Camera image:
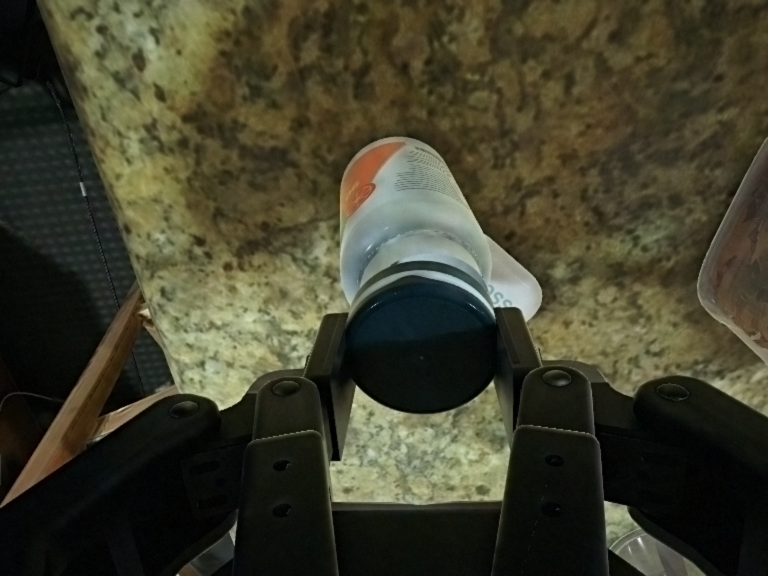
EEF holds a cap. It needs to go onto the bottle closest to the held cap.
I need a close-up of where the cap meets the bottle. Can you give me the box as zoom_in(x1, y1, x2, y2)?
zoom_in(280, 150, 540, 410)
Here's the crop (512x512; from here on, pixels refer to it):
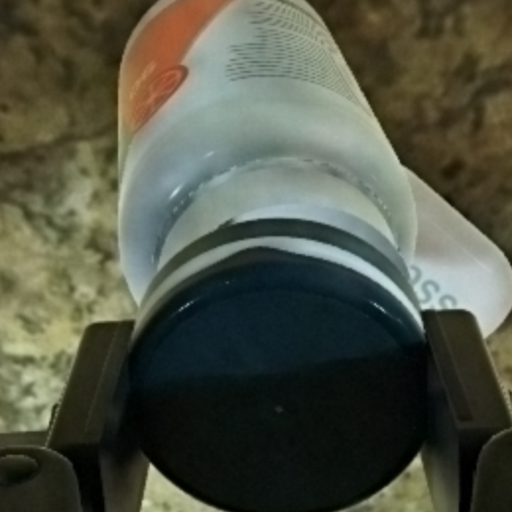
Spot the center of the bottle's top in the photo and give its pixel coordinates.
(288, 319)
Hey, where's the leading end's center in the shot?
(278, 345)
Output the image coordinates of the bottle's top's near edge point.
(264, 207)
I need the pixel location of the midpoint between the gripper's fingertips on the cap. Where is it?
(280, 375)
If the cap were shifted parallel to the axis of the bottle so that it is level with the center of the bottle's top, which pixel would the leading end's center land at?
(270, 304)
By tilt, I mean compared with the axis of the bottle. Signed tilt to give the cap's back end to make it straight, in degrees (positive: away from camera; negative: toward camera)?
+2°
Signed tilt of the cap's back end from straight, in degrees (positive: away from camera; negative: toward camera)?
-2°
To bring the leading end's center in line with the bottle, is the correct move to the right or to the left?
Right
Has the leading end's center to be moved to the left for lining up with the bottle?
No
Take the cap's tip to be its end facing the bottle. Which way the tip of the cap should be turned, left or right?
It should be turned to the left.
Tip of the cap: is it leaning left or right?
Right.
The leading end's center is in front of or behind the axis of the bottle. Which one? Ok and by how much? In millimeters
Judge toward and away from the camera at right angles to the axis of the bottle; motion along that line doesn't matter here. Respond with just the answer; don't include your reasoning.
In front, 3 mm
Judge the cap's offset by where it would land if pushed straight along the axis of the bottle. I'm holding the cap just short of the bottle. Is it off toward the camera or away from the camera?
It's off toward the camera.
